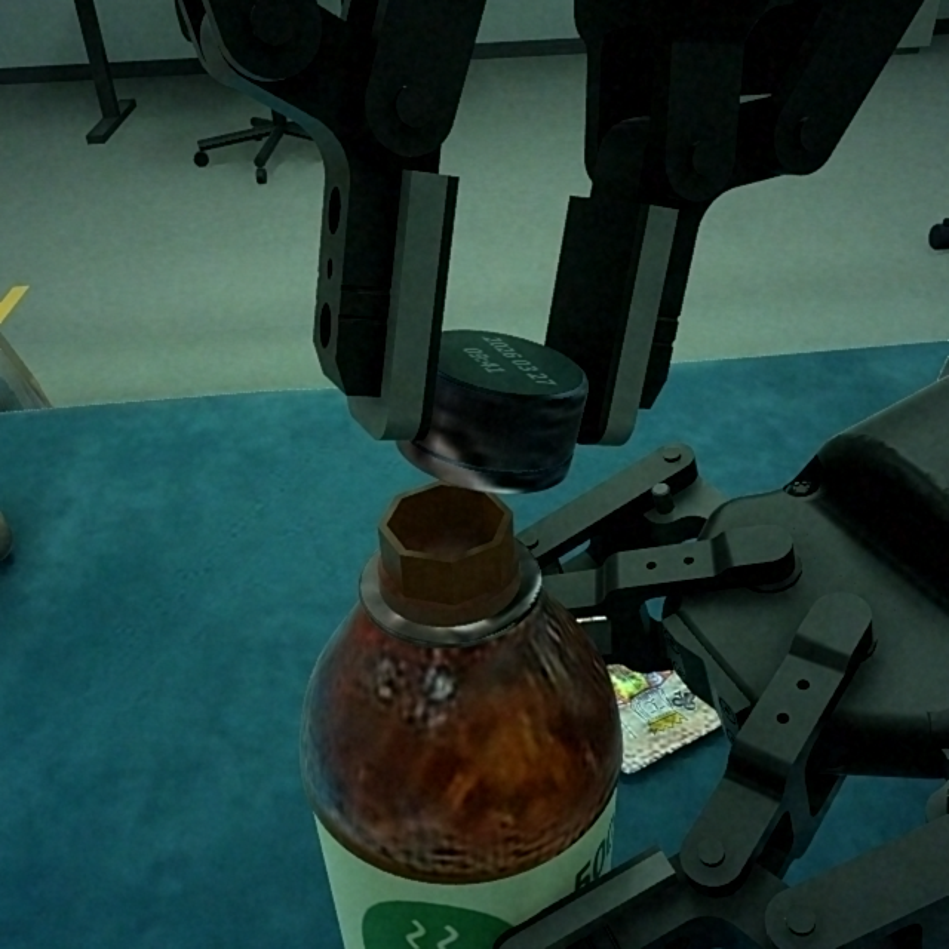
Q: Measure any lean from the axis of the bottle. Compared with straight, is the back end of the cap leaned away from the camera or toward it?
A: Away from the camera
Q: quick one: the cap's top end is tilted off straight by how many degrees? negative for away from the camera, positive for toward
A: -7°
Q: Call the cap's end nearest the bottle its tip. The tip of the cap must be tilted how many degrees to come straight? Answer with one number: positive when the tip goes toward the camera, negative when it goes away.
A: -7°
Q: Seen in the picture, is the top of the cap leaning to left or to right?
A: right
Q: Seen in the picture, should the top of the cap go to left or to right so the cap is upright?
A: left
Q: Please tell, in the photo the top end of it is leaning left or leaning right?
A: right
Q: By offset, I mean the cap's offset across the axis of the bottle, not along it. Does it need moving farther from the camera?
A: Yes.
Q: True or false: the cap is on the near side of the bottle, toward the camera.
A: True
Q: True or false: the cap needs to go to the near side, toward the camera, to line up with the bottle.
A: False
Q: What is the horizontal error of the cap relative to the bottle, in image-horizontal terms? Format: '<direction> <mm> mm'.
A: right 6.8 mm
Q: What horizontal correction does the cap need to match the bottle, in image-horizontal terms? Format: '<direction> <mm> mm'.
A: left 6.8 mm
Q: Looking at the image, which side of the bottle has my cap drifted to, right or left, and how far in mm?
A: Right, 6.8 mm
